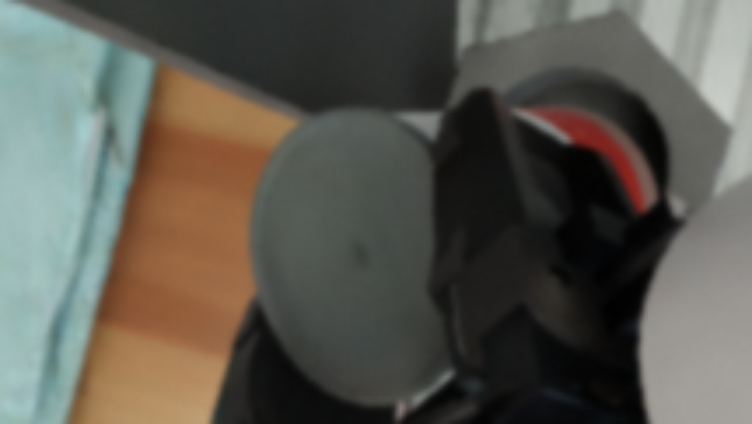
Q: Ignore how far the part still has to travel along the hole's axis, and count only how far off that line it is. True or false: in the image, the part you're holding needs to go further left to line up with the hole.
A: True

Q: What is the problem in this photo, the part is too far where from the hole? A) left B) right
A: B

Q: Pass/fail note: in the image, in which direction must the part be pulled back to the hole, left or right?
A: Left

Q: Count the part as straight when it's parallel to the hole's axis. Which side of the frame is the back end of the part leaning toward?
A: Left

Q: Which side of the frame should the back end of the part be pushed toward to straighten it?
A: Right

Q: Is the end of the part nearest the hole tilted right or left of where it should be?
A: right

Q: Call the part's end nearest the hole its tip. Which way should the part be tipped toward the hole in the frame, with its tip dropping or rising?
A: dropping

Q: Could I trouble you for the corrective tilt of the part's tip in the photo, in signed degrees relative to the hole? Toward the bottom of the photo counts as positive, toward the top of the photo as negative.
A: +8°

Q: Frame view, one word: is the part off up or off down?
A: down
